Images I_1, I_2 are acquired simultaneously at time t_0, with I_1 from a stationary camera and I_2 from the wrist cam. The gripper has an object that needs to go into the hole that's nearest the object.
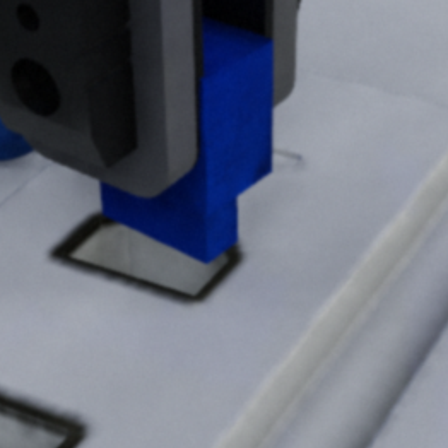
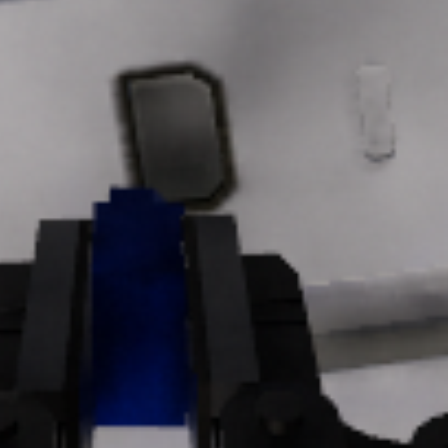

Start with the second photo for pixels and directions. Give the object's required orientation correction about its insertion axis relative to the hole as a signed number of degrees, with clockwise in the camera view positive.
-10°

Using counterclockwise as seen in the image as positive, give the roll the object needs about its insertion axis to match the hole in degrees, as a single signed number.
10

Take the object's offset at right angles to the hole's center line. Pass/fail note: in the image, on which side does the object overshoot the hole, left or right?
Left

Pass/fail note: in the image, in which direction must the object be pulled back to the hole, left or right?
Right

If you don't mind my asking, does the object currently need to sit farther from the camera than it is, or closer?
closer

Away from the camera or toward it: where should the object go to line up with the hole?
Toward it
